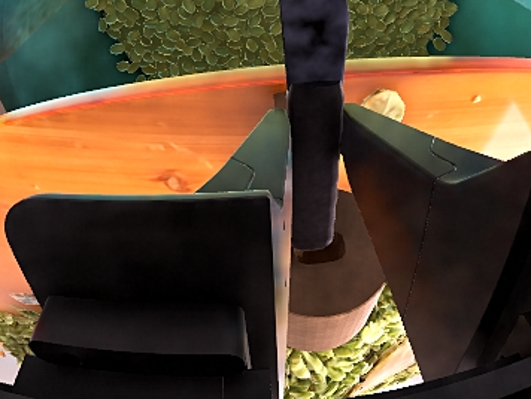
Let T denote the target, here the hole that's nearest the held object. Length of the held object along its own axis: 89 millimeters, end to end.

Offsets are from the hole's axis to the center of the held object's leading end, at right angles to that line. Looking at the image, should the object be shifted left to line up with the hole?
No
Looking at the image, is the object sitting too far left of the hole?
Yes
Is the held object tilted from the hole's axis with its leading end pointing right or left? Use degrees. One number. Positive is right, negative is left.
0
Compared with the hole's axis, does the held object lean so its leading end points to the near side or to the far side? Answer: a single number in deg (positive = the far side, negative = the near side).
-14
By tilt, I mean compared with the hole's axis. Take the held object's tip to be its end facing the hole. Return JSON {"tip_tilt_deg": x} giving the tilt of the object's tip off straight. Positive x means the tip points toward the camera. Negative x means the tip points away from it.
{"tip_tilt_deg": 14}
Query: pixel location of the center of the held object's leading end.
(310, 245)
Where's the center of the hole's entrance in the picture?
(319, 247)
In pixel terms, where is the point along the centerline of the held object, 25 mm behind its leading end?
(312, 190)
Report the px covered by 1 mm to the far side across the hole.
2.7
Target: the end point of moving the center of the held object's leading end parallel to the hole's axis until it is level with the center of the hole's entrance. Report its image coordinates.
(309, 248)
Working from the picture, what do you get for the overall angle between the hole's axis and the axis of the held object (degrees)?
14°
